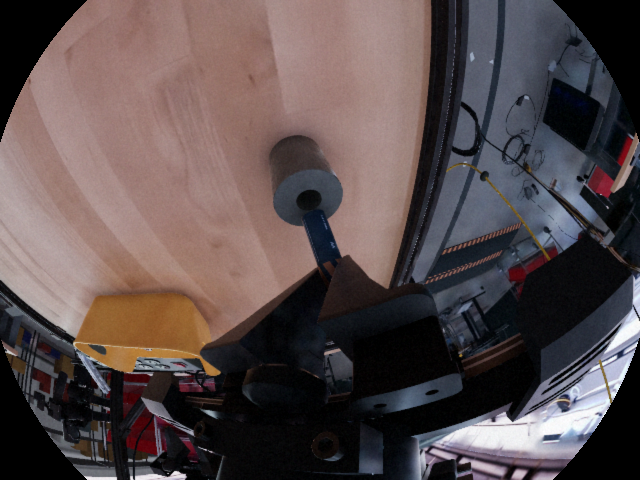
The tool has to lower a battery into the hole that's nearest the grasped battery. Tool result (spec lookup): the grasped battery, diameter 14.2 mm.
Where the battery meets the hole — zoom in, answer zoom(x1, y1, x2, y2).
zoom(250, 180, 390, 320)
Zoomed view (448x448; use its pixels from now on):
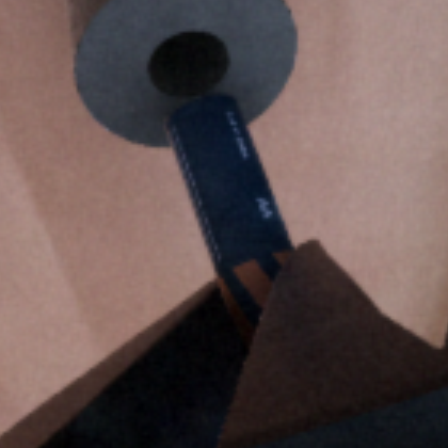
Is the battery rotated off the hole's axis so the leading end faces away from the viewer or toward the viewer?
Toward
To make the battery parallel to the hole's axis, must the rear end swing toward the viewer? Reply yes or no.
Yes
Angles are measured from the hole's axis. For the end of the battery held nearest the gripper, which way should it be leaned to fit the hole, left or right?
left
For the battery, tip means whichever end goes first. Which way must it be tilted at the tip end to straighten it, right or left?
right
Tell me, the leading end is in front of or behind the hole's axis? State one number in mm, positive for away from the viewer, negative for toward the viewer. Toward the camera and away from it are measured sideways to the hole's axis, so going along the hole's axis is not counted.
8.0
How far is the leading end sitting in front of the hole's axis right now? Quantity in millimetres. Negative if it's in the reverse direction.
-8.0
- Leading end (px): x=200, y=112
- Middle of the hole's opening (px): x=189, y=65
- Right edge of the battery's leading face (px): x=237, y=99
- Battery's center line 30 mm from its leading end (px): x=256, y=264
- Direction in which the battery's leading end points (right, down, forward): [-0.33, -0.90, 0.28]
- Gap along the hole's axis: 4.2 mm
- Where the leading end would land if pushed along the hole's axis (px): x=196, y=97
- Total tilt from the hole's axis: 25°
